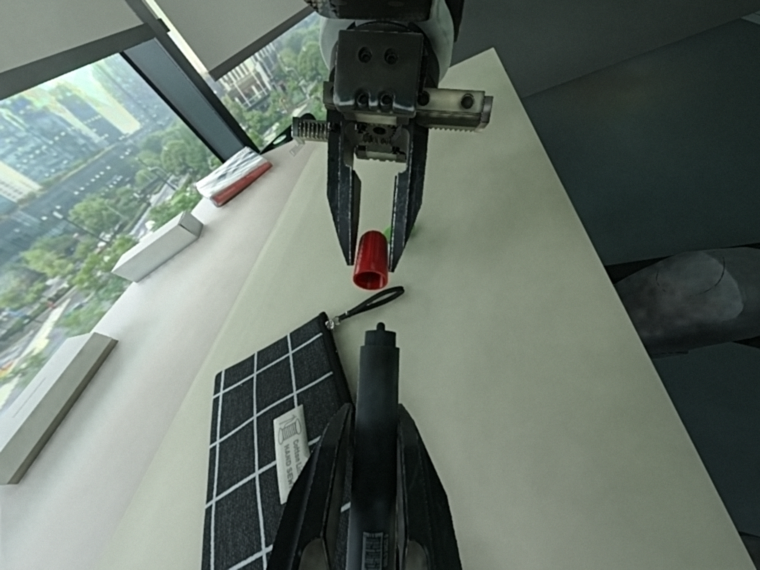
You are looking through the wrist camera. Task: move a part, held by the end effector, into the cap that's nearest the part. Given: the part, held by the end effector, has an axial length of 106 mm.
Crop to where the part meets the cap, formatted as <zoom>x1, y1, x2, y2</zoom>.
<zoom>260, 240, 490, 470</zoom>
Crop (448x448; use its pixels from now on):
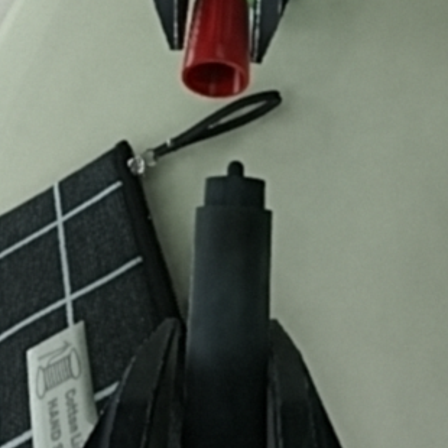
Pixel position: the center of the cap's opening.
(215,80)
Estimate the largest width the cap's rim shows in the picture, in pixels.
59
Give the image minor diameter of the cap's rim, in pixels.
34
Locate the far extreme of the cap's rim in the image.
(214,96)
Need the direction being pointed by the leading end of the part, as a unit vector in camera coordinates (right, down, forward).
[0.04, -0.94, 0.33]
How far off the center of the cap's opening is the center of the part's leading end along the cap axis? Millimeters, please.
24.3 mm
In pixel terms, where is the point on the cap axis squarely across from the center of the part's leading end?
(208,158)
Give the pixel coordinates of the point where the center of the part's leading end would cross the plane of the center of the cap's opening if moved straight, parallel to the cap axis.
(239,81)
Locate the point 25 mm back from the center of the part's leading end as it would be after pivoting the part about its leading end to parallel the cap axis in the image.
(230,261)
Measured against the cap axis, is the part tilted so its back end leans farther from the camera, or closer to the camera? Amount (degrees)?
15° farther
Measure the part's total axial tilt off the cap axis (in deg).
15
